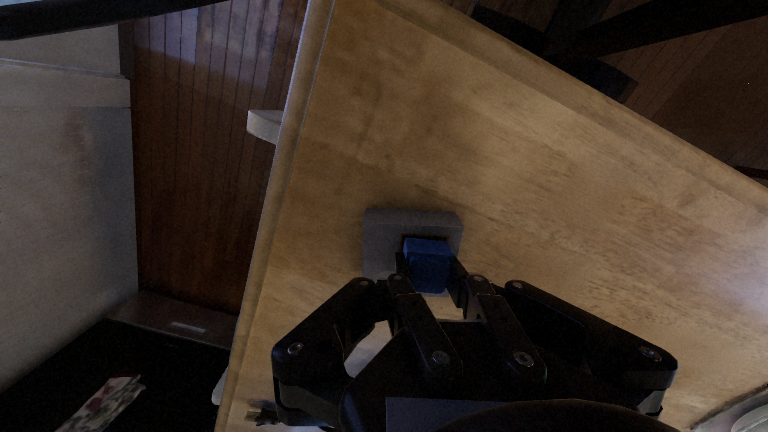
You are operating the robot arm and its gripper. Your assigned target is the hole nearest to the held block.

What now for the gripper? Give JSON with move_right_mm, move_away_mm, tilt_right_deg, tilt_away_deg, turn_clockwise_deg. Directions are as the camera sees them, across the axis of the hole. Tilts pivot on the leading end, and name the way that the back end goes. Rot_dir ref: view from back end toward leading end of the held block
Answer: {"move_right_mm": 0.5, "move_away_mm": -0.1, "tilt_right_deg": -1, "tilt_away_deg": 1, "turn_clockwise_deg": -4}

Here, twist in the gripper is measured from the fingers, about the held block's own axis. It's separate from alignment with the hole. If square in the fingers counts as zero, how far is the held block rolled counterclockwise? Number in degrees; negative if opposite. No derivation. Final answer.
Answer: -6

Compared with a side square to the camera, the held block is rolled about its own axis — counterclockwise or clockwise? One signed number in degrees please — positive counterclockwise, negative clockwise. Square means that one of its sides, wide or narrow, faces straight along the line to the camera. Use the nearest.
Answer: -22

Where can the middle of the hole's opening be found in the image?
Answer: (422, 254)

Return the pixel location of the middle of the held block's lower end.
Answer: (422, 257)

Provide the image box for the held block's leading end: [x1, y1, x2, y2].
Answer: [399, 237, 447, 275]

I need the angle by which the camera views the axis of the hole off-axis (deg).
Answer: 36

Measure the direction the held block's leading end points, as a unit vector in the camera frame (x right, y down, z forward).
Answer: [0.01, -0.41, 0.91]

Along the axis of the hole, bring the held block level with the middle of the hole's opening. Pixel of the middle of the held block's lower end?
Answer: (421, 254)

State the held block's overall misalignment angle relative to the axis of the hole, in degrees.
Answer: 1
